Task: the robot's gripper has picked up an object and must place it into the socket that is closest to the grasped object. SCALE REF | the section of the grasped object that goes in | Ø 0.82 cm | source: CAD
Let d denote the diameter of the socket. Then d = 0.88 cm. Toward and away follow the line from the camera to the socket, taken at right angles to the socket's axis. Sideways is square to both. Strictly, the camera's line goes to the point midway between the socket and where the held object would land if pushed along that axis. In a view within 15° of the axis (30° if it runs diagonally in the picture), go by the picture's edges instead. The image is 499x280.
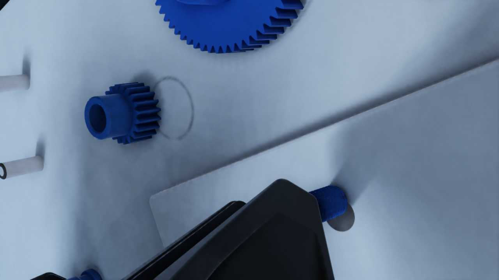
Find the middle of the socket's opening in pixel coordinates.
[338, 214]
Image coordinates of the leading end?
[334, 200]
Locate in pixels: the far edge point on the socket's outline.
[326, 220]
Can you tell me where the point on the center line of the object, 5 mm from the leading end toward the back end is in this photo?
[323, 204]
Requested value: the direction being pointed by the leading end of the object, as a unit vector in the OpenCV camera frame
[0.65, -0.11, 0.75]
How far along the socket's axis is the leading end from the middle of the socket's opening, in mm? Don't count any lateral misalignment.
1.9 mm
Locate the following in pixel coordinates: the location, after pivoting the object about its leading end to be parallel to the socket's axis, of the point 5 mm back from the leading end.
[324, 205]
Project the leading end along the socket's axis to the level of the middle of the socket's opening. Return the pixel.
[337, 198]
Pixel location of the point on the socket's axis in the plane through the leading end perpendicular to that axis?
[335, 216]
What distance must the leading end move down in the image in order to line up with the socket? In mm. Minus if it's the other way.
+3.9
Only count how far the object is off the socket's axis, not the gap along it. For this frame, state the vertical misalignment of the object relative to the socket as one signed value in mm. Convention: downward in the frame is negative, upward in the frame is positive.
+3.9 mm
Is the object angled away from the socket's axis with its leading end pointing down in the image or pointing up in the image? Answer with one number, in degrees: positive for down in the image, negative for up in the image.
+3.0
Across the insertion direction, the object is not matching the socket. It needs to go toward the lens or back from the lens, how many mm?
Back from the lens, 2.1 mm.
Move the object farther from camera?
Yes
